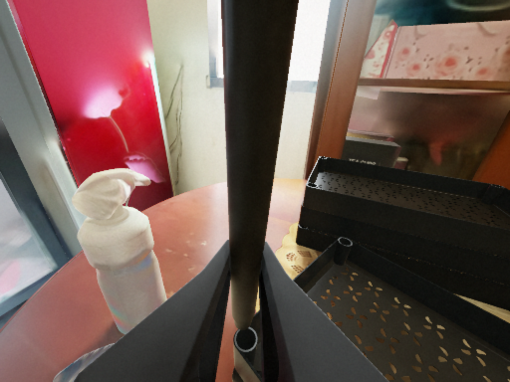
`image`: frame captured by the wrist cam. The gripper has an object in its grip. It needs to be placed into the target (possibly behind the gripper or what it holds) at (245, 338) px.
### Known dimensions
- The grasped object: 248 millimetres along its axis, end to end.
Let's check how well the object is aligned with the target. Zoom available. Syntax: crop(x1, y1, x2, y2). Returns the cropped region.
crop(210, 260, 310, 360)
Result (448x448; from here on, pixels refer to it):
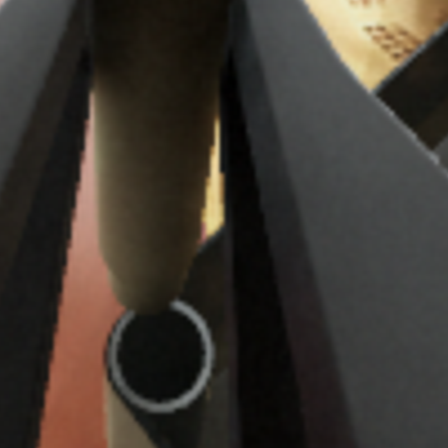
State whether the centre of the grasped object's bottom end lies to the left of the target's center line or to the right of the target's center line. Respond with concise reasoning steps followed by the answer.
Leading end at (147, 270), target at (161, 352)
Gap along the axis ≈ 6.3 mm
Pushed straight in, it lands at (145, 292)
Its miss has a component of 19.2 px to the left
Scale that way ≈ 5.86 px/mm
Offset = 19.2 / 5.86 = 3.3 mm
Final answer: Left
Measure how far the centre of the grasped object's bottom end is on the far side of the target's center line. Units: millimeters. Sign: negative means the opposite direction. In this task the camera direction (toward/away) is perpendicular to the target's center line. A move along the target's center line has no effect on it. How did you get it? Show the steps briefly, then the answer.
Leading end at (147, 270), target at (161, 352)
Gap along the axis ≈ 6.3 mm
Pushed straight in, it lands at (145, 292)
Its miss has a component of 58.6 px further from the camera
Scale that way ≈ 6.26 px/mm
Offset = 58.6 / 6.26 = 9.4 mm
Final answer: 9.4
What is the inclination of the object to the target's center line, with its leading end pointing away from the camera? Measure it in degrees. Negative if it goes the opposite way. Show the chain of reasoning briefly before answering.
If it were straight, the object would be seen about 31° from end-on
It's seen about 19° from end-on
Its top leans 31 - 19 = 12° nearer to the camera, so its leading end points further from the camera
Final answer: 12
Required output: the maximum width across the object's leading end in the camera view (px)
88 px
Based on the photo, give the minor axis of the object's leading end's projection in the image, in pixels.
78 px
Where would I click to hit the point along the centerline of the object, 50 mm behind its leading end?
(154, 133)
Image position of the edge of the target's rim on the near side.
(158, 400)
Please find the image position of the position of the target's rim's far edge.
(163, 307)
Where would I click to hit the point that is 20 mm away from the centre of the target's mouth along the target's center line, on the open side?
(166, 280)
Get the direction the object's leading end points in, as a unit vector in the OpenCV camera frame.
[-0.06, 0.78, 0.62]
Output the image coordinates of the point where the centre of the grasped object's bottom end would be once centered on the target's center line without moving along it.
(162, 330)
